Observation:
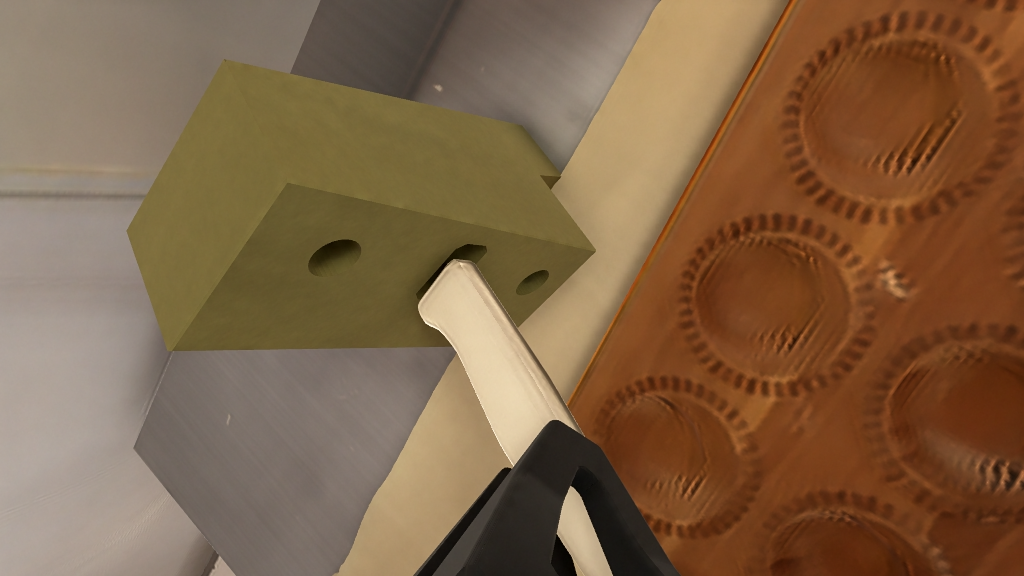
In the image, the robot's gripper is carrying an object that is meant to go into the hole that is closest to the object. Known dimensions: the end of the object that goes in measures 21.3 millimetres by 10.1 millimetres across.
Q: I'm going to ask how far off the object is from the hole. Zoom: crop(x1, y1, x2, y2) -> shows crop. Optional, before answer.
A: crop(280, 170, 580, 470)
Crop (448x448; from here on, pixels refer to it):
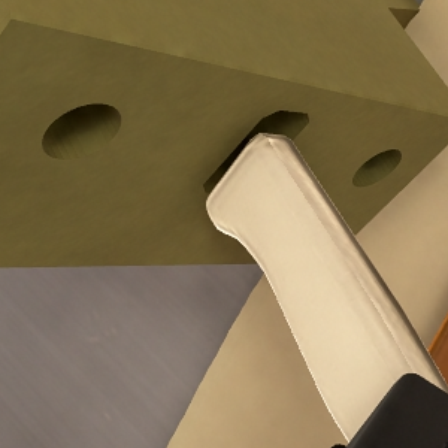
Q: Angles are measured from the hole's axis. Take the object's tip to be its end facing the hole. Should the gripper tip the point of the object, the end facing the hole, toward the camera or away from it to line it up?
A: Toward the camera
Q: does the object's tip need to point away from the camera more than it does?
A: no
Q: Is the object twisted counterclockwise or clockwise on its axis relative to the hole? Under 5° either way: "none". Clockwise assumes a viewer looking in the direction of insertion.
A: none
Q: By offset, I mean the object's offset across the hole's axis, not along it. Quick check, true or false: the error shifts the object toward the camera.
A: True
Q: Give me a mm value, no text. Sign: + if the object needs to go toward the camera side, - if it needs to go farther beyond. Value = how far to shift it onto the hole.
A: -1.9
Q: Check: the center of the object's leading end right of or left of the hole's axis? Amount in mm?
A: left, 3.3 mm
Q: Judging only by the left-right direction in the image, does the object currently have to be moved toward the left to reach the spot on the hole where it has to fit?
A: No
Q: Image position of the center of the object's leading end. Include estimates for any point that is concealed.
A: (243, 166)
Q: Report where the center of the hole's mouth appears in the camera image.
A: (256, 153)
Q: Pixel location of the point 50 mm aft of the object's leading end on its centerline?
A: (370, 382)
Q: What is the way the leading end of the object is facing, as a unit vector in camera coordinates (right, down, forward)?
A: [-0.47, -0.71, 0.52]
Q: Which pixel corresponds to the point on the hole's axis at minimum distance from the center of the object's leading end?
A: (261, 161)
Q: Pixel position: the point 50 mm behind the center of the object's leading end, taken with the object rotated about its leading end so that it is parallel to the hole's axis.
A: (378, 389)
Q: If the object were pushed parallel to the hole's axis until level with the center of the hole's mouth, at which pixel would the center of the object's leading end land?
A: (238, 158)
